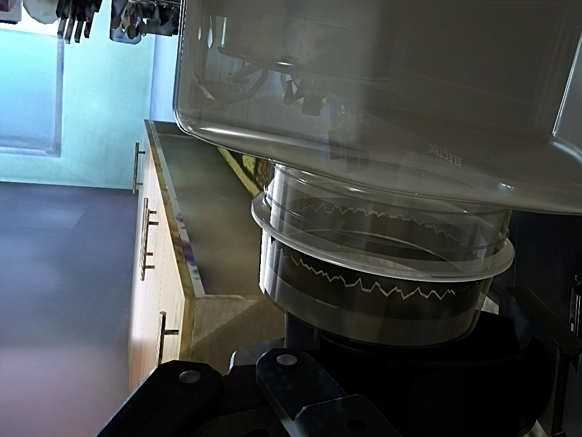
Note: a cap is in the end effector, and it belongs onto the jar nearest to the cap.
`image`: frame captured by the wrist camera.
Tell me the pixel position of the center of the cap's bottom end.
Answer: (419, 326)
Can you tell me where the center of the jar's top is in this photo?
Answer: (366, 291)
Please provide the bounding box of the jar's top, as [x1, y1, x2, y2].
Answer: [258, 249, 476, 349]
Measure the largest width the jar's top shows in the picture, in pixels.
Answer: 222
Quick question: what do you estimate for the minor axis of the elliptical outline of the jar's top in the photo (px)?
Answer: 89
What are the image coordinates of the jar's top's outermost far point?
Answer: (378, 255)
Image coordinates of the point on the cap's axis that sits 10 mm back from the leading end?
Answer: (418, 366)
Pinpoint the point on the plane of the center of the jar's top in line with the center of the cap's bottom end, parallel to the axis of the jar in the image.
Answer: (430, 284)
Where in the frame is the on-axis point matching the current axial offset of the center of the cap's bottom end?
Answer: (357, 336)
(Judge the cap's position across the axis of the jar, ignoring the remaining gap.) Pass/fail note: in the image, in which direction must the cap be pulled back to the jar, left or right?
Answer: Left
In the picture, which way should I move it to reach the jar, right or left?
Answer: left
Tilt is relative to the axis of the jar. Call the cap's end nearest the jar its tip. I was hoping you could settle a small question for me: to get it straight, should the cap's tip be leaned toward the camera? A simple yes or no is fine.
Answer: Yes
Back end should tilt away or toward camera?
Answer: away
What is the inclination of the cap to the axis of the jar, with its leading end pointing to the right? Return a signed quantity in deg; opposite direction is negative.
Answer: -10.6
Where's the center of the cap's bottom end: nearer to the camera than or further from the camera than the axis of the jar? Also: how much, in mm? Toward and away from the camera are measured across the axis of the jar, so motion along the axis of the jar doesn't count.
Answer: 13 mm further
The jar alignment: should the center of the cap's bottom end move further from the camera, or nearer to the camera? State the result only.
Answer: Nearer
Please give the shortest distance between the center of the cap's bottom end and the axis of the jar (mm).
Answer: 19
